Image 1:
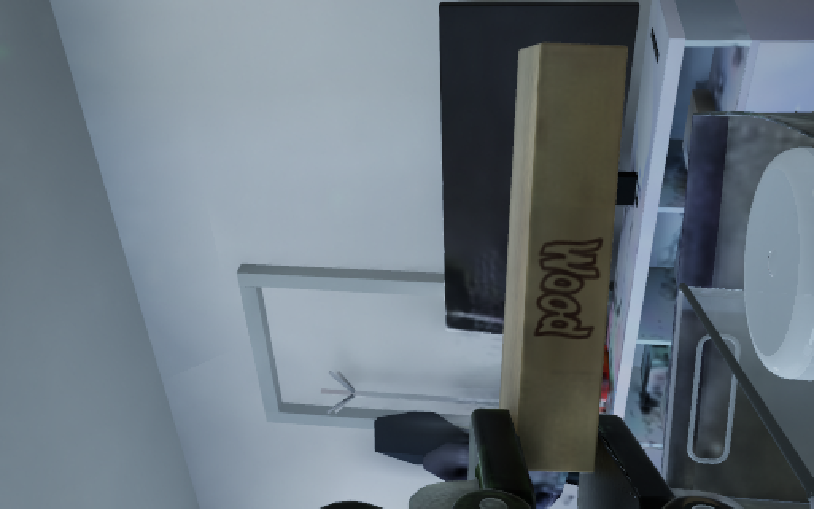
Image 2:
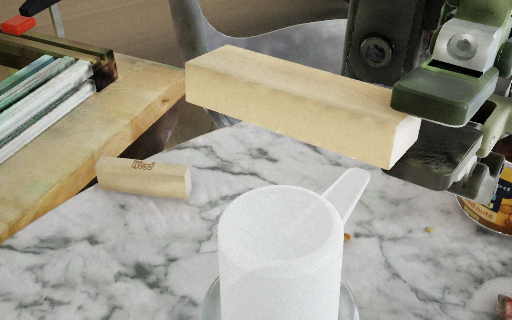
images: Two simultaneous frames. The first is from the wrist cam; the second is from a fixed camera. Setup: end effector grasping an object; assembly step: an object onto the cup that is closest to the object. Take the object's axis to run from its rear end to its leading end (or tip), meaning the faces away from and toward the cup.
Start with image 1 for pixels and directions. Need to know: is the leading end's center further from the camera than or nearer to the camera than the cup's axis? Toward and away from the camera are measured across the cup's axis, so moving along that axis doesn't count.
nearer
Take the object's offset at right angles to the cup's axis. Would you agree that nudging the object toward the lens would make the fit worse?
Yes
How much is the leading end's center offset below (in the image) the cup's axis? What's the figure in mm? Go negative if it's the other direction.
0.4
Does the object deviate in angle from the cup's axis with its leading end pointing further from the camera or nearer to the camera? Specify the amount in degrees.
further, 9 deg
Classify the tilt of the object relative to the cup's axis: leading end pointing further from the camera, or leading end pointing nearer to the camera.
further
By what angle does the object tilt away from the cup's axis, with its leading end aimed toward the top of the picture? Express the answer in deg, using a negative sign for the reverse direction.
1
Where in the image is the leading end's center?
[594, 256]
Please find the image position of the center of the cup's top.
[769, 261]
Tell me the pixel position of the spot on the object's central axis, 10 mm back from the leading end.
[540, 254]
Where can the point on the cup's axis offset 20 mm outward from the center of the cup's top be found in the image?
[663, 257]
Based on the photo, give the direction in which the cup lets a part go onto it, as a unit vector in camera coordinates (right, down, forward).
[0.99, 0.04, -0.13]
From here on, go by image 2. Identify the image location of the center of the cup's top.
[280, 221]
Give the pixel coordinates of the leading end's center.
[296, 120]
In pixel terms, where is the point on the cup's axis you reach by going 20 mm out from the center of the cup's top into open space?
[280, 177]
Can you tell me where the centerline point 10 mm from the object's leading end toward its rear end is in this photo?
[299, 92]
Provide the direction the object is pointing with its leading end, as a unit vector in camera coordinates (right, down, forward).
[-0.06, 0.86, 0.50]
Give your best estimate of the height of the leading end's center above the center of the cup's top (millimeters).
34.4 mm
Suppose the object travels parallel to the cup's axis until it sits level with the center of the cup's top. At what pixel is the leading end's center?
[294, 197]
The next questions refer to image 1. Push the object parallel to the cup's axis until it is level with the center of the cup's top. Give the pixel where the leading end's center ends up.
[790, 264]
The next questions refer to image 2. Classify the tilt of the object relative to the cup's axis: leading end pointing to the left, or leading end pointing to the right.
left
